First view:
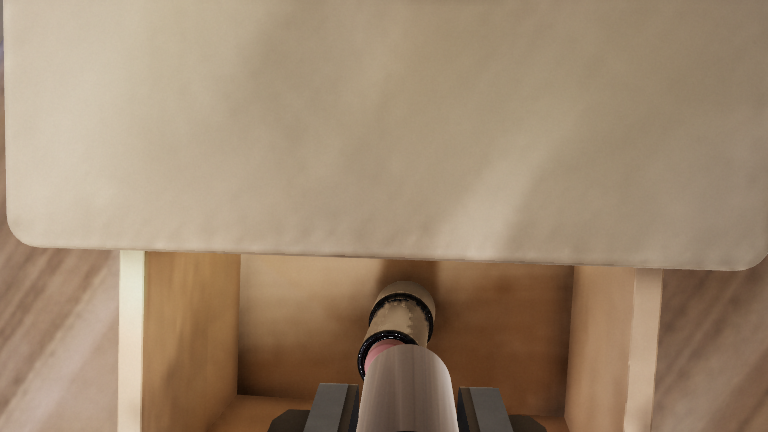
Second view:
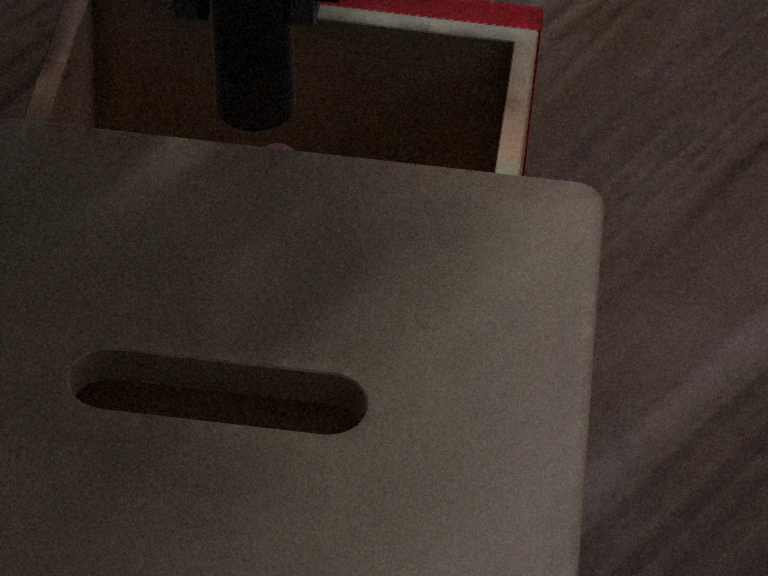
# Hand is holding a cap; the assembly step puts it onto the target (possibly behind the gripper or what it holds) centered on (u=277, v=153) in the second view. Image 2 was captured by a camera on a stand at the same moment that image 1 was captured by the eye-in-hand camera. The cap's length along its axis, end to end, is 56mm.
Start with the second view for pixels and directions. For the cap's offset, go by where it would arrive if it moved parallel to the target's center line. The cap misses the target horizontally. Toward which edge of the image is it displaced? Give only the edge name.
left
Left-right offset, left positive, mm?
5 mm
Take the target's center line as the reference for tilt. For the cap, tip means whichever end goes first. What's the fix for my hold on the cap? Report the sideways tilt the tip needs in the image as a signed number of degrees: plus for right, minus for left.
-3°
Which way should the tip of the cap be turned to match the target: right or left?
Left
